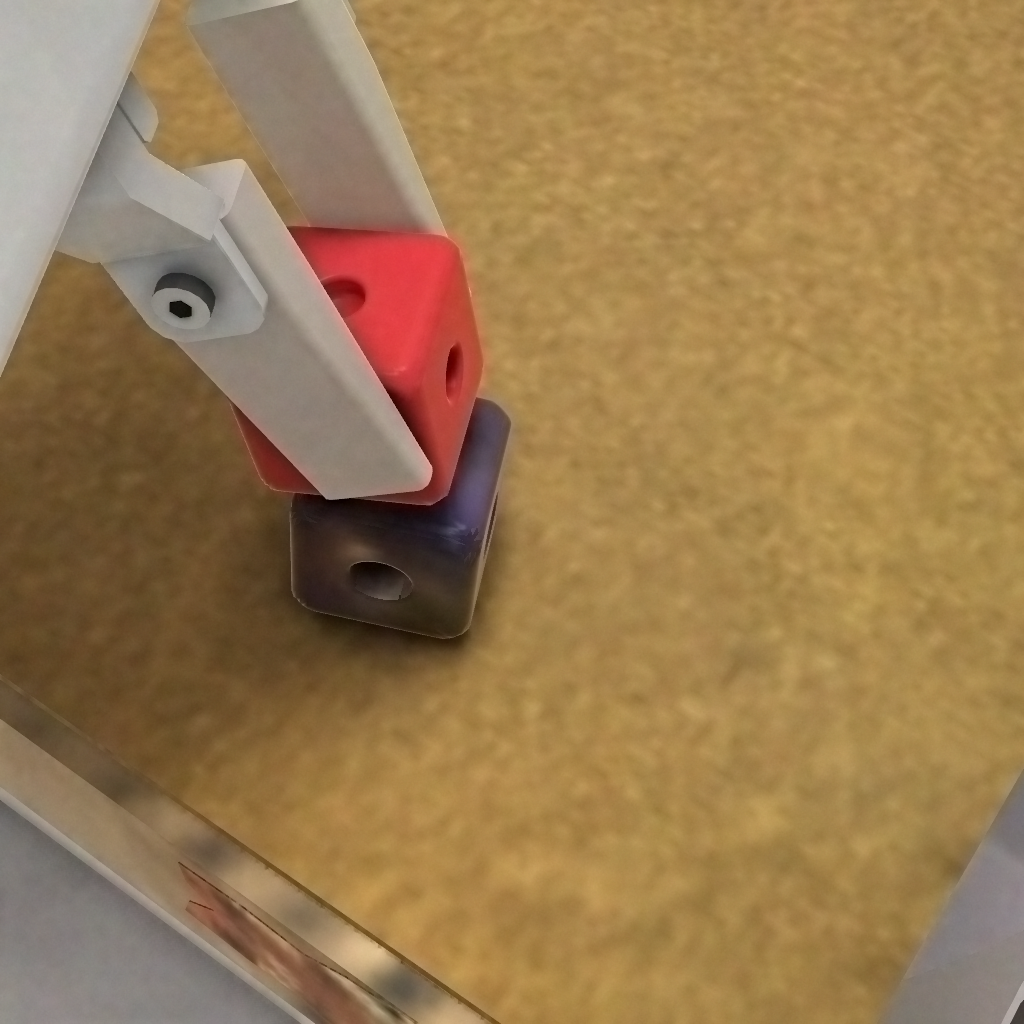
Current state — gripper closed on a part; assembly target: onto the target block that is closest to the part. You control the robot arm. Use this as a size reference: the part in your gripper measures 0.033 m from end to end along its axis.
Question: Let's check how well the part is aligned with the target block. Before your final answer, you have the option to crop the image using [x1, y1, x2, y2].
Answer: [120, 170, 640, 690]
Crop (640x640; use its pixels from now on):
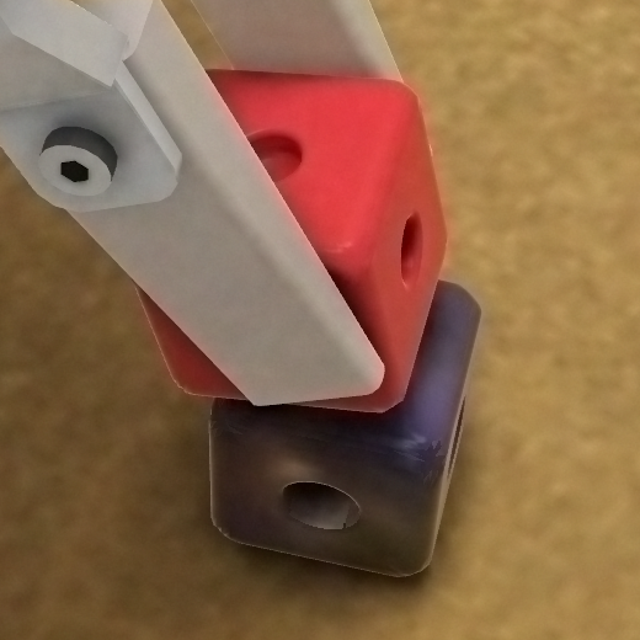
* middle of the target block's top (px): [350, 346]
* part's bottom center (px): [316, 318]
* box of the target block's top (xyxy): [209, 238, 482, 461]
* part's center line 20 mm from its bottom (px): [288, 224]
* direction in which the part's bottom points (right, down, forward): [0.13, 0.59, 0.80]
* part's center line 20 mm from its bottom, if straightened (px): [320, 227]
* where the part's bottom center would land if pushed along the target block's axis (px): [315, 345]

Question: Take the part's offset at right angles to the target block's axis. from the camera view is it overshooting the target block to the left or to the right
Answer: to the left

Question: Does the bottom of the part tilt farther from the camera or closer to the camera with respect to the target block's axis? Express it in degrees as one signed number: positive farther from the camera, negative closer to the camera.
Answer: -1

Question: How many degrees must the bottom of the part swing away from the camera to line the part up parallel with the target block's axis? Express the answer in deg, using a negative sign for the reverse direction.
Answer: 1

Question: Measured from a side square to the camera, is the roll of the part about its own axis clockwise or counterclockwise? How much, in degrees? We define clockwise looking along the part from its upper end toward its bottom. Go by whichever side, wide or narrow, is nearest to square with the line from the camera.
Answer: 28 degrees clockwise

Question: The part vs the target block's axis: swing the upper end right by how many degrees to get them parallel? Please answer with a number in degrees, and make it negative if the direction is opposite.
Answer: 12

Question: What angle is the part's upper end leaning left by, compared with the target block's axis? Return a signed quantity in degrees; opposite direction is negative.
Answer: 12
